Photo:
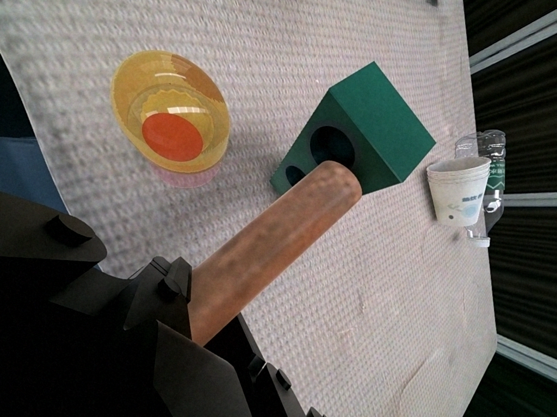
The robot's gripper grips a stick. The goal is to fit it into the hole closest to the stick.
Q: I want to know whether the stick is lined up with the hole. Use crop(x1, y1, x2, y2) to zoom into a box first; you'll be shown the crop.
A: crop(200, 50, 520, 370)
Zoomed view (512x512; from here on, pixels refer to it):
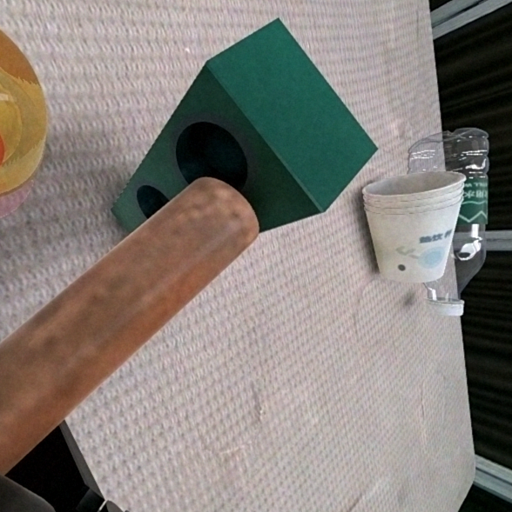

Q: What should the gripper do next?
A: Swing the stick's tail end 9.3° nearer to the camera, pivoting on its leading end. Shift the stick 0.015 m toward the top of the picture and 0.001 m further from the camera. Then guide it straight in.
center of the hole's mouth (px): (208, 164)
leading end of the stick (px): (222, 211)
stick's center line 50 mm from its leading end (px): (99, 320)
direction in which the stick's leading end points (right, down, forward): [0.75, -0.64, 0.16]
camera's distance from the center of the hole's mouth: 9.5 cm
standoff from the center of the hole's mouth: 0.009 m
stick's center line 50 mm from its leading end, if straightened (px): (102, 323)
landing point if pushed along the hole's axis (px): (240, 195)
